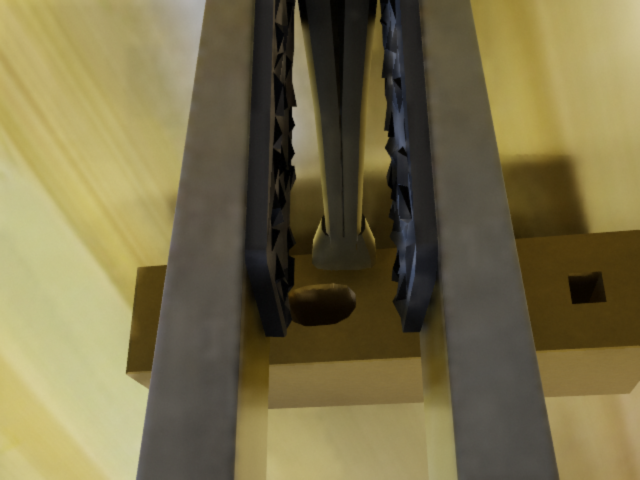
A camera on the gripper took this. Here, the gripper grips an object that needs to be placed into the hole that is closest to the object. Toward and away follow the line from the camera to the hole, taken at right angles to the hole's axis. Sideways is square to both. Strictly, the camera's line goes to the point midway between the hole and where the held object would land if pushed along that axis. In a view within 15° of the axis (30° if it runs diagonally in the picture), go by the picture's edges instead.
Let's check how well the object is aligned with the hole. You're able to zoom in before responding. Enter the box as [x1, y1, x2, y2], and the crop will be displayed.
[200, 100, 500, 400]
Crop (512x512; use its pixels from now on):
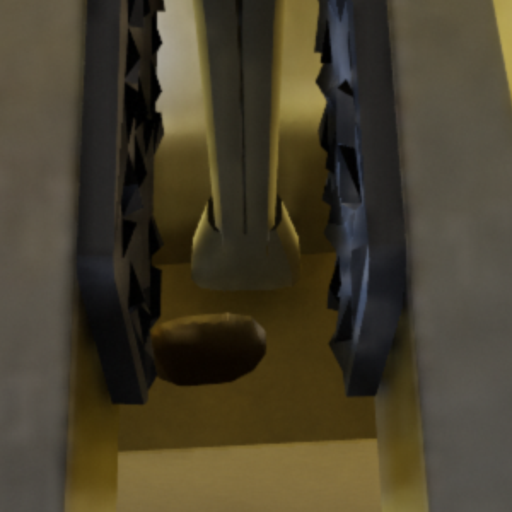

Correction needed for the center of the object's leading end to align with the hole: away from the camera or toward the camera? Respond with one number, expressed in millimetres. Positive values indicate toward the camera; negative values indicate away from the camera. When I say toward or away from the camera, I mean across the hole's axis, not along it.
5.0

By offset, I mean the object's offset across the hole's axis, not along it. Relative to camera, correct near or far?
Near

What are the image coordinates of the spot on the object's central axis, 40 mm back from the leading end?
[241, 32]

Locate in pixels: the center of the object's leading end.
[246, 277]

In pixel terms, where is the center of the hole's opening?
[205, 349]

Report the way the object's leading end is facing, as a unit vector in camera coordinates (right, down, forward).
[0.04, 0.61, 0.79]

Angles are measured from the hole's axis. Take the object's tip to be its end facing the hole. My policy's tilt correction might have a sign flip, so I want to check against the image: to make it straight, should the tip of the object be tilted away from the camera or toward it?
The tip should be tilted away from the camera.

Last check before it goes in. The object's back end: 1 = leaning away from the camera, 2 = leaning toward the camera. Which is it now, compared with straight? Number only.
1

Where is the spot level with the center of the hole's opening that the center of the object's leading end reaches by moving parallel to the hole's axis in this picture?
[250, 288]

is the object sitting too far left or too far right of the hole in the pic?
too far right

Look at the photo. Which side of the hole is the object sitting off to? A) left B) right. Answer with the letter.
B

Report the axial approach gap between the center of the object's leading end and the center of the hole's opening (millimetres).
3.4 mm
